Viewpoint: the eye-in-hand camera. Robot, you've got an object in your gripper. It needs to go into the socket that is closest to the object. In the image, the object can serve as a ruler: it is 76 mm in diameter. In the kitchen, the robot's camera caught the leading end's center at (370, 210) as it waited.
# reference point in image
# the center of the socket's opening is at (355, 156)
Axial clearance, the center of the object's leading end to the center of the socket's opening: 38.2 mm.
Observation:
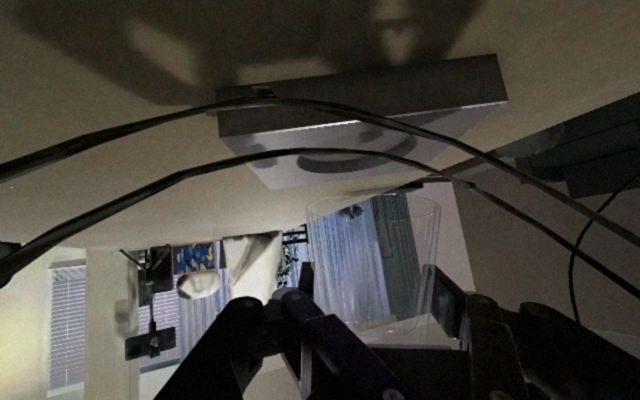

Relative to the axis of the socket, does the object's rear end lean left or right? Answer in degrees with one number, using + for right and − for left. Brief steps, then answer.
Leading end at (370, 210)
50 mm back along its center line: (370, 301)
If it were straight, that would be at (384, 299)
The difference has a component of 14.0 px left
At about 1.86 px/mm, that's 14.0 / 1.86 = 7.5 mm
Its rear end leans asin(7.5 / 50) = 9° that way, so its leading end points right
Answer: -9
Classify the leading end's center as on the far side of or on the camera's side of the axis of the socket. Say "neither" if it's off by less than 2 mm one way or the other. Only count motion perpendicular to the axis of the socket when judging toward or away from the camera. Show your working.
Leading end at (370, 210), socket at (355, 156)
Gap along the axis ≈ 38.2 mm
Pushed straight in, it lands at (359, 148)
Its miss has a component of 7.2 px towards the camera
Scale that way ≈ 0.49 px/mm
Offset = 7.2 / 0.49 = 14.7 mm
Answer: camera's side
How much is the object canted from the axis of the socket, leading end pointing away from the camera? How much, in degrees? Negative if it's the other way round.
6
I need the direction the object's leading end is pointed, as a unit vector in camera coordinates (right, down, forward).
[0.04, -0.97, 0.24]
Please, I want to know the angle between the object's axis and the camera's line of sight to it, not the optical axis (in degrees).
78 degrees
